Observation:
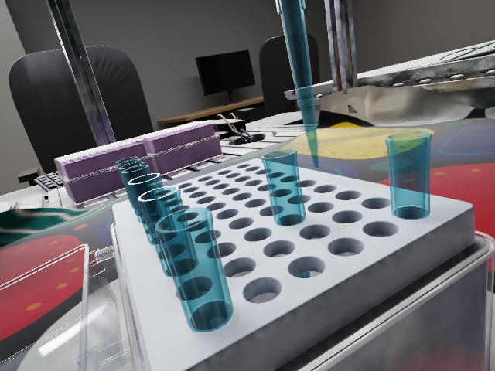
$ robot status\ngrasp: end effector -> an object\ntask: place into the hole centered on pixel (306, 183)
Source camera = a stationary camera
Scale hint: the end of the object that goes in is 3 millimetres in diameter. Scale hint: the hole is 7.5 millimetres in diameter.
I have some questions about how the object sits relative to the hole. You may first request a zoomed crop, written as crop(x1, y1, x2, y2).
crop(260, 80, 390, 210)
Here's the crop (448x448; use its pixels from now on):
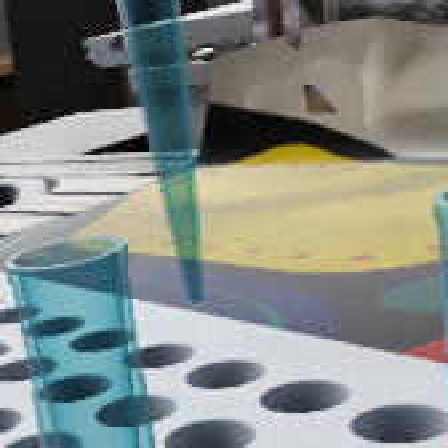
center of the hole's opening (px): (159, 355)
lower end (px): (196, 303)
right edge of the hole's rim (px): (195, 349)
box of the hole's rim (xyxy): [123, 342, 195, 368]
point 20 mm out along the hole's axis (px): (127, 167)
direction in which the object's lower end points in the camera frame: [0.22, 0.93, 0.29]
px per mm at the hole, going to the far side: 3.0
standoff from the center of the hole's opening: 4 mm
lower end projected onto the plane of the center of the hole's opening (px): (202, 340)
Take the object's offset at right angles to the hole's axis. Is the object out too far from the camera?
Yes
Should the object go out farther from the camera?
No
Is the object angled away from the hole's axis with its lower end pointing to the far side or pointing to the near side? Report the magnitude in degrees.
0°
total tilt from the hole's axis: 1°
